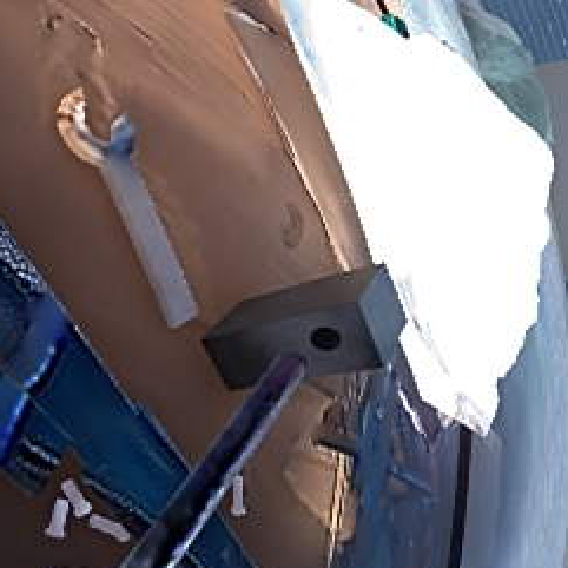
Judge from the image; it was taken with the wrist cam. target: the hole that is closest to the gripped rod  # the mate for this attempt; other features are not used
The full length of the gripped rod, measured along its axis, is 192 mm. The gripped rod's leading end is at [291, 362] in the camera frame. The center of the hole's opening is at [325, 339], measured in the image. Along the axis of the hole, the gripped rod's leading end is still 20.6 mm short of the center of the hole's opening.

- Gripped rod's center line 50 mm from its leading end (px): [202, 495]
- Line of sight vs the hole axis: 37°
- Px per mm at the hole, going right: 3.5
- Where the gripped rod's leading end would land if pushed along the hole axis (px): [319, 325]
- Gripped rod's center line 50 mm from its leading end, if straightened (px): [189, 494]
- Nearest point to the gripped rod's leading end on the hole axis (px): [298, 377]
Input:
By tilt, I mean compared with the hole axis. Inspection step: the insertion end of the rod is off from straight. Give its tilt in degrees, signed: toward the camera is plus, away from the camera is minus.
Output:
-3°
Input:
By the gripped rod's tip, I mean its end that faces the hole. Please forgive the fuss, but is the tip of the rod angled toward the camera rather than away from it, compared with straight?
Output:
No
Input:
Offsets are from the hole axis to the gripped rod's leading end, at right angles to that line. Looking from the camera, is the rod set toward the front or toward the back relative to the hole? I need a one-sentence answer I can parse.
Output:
It is set toward the front.
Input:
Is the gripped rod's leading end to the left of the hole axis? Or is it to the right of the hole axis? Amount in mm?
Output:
Left, 3.7 mm
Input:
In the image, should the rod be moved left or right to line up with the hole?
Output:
Right
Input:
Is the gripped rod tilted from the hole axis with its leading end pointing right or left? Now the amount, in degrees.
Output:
Left, 2°
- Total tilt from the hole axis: 4°
